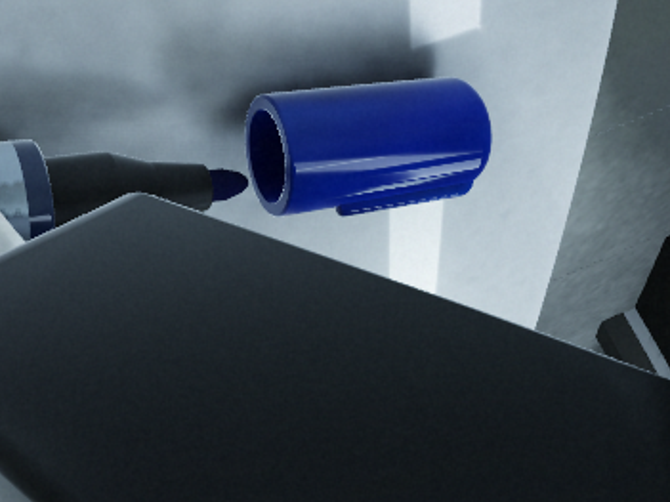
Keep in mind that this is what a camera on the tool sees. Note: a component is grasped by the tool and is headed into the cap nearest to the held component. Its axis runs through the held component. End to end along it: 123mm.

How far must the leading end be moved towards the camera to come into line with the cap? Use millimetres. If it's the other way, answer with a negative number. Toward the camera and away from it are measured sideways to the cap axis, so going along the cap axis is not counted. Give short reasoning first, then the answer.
Leading end at (248, 181), cap at (266, 156)
Gap along the axis ≈ 2.7 mm
Pushed straight in, it lands at (265, 179)
Its miss has a component of 4.7 px farther from the camera
Scale that way ≈ 2.48 px/mm
Offset = 4.7 / 2.48 = 1.9 mm
Final answer: 1.9
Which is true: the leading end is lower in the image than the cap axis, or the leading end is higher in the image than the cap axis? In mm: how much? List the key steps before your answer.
Leading end at (248, 181), cap at (266, 156)
Gap along the axis ≈ 2.7 mm
Pushed straight in, it lands at (265, 179)
Its miss has a component of 22.5 px down in the image
Scale that way ≈ 6.93 px/mm
Offset = 22.5 / 6.93 = 3.2 mm
Final answer: 3.2 mm lower
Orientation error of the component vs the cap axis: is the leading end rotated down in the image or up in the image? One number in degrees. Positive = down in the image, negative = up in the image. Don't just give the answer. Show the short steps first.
Leading end at (248, 181)
30 mm back along its center line: (45, 205)
If it were straight, that would be at (42, 211)
The difference has a component of 5.4 px up in the image
At about 7.36 px/mm, that's 5.4 / 7.36 = 0.7 mm
Its back end leans asin(0.7 / 30) = 1° that way, so its leading end points down in the image
Final answer: 1
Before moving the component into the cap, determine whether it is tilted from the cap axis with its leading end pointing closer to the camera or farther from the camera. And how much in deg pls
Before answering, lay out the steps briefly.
Leading end at (248, 181)
30 mm back along its center line: (45, 205)
If it were straight, that would be at (42, 211)
The difference has a component of 2.4 px closer to the camera
At about 0.92 px/mm, that's 2.4 / 0.92 = 2.6 mm
Its back end leans asin(2.6 / 30) = 5° that way, so its leading end points farther from the camera
Final answer: 5° farther
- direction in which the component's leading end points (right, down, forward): [0.95, -0.11, 0.29]
